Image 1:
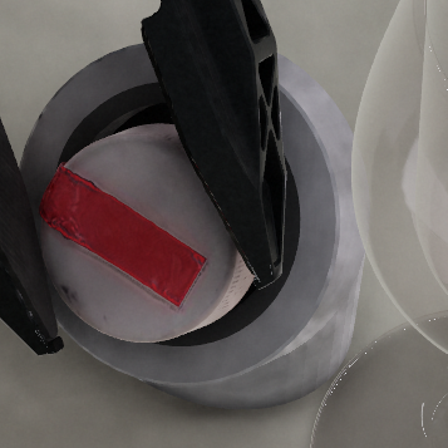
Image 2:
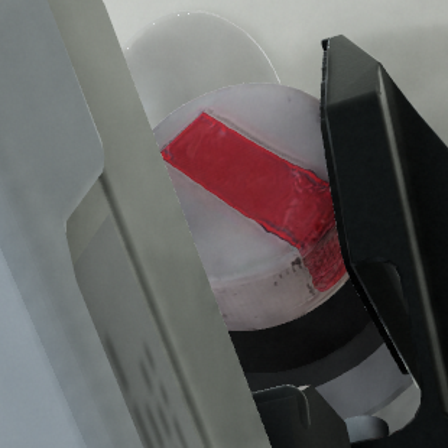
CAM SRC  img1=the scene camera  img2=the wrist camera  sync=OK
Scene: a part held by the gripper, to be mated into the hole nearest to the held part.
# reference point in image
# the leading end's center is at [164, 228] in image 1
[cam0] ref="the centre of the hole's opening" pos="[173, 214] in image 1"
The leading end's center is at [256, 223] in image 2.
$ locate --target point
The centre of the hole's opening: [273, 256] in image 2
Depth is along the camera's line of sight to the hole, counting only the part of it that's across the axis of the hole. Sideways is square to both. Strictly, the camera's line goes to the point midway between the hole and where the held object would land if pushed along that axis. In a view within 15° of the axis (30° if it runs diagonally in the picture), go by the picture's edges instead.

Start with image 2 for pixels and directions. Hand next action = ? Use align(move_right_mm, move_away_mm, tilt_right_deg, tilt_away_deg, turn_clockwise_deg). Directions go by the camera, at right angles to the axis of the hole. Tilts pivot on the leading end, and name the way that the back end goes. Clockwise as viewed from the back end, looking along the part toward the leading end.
align(-0.1, -2.0, 0, -1, 0)
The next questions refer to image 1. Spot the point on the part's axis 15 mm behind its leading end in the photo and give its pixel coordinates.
[134, 239]
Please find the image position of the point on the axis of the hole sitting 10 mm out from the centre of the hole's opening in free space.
[153, 220]
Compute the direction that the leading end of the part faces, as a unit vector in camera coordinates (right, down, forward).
[0.41, -0.10, 0.91]
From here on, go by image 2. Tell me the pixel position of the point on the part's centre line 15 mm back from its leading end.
[229, 171]
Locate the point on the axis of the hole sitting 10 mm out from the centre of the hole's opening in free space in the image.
[256, 225]
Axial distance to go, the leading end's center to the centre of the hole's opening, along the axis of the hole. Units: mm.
8 mm
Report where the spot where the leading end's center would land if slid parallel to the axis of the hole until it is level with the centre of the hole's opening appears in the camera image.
[269, 247]
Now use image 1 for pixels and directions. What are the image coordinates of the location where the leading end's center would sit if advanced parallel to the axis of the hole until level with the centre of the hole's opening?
[178, 223]
